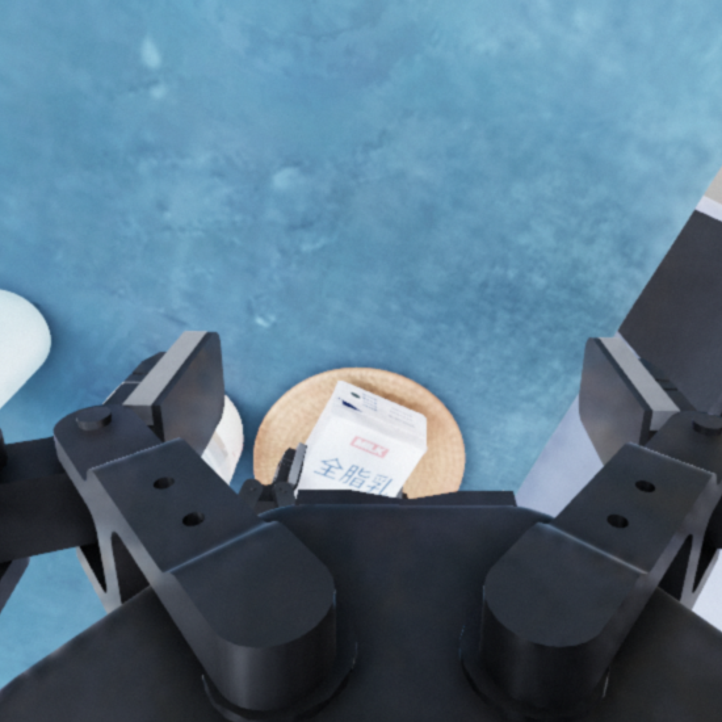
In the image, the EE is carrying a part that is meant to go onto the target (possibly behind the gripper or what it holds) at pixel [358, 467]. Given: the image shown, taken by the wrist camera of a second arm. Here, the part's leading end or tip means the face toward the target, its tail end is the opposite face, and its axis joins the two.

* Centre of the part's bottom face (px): (350, 452)
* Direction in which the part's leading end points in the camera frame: [0.01, -0.44, 0.90]
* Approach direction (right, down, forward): [-0.03, -0.34, 0.94]
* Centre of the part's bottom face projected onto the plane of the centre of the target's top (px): (351, 445)
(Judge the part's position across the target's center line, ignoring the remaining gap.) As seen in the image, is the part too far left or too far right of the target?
Too far left
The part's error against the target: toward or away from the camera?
Toward
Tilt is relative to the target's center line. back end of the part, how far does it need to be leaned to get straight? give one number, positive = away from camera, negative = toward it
-7°
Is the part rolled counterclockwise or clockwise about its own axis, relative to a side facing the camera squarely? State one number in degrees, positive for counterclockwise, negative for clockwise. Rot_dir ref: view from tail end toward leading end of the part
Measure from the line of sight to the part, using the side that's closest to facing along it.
-17
